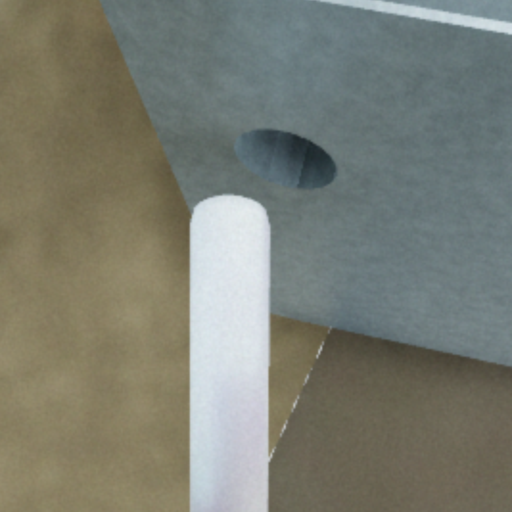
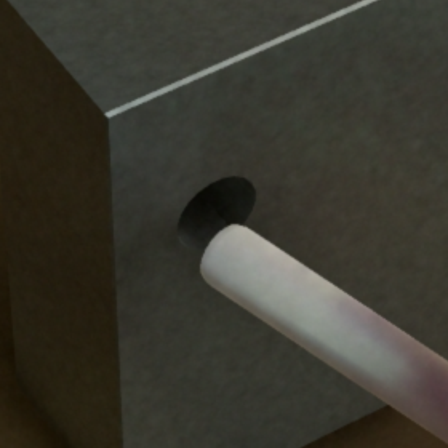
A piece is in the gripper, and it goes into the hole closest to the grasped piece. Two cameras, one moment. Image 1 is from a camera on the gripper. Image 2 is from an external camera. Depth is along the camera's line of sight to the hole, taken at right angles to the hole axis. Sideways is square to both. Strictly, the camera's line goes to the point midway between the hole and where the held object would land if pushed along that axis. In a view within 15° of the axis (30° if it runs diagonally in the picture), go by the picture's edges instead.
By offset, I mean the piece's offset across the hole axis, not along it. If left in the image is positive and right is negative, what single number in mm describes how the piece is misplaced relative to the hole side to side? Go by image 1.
+6 mm
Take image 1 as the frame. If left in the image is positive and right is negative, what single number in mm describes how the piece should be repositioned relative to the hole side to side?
-6 mm
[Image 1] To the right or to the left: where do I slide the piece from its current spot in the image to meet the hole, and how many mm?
To the right, 6 mm
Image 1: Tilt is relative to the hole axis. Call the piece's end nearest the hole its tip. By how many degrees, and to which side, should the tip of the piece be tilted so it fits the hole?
13° to the right
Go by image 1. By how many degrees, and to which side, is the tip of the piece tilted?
13° to the left
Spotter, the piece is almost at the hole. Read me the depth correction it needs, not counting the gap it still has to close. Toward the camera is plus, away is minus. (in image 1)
-2 mm
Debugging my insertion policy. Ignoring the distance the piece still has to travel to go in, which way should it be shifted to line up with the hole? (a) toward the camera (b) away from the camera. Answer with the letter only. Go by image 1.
b
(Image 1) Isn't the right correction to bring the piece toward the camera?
No
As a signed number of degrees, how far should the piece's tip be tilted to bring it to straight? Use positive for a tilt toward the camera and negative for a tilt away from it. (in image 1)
+5°
